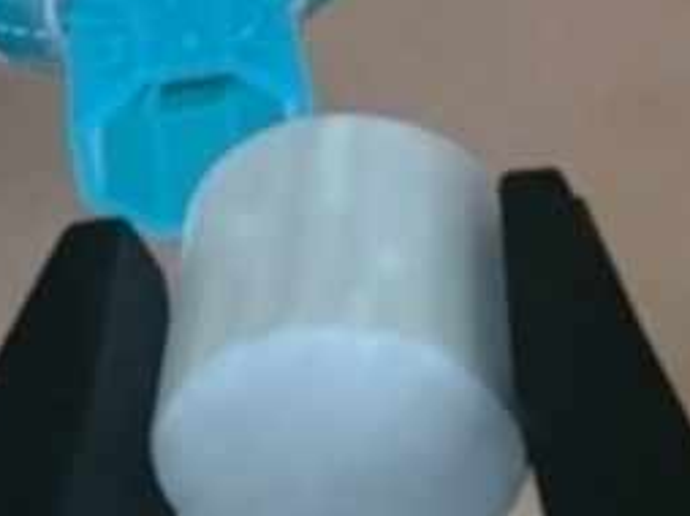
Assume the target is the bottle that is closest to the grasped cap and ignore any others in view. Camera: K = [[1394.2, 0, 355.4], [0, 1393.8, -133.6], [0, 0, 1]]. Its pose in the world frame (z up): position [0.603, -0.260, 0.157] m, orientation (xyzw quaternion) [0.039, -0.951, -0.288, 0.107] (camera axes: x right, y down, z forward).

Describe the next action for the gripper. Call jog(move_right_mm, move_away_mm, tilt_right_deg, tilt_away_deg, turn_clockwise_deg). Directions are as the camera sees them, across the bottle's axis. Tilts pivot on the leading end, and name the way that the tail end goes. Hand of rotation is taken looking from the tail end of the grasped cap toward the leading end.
jog(-9.6, -4.4, 12, 7, 0)
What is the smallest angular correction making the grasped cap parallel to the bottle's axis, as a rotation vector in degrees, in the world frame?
[-4, -13, 0]
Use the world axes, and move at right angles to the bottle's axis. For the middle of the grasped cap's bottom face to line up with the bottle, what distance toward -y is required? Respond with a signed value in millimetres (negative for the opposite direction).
2.1
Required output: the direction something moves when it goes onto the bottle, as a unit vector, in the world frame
[0.00, 0.00, -1.00]
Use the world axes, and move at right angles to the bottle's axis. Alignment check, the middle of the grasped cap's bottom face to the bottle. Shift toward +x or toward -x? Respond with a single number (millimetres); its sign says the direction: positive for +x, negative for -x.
10.4
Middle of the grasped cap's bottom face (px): x=353, y=242
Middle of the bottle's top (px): x=196, y=149
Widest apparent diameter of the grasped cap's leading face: 334 px
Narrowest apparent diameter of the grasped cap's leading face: 248 px
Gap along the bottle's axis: 7.3 mm
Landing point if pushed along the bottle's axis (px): x=335, y=165
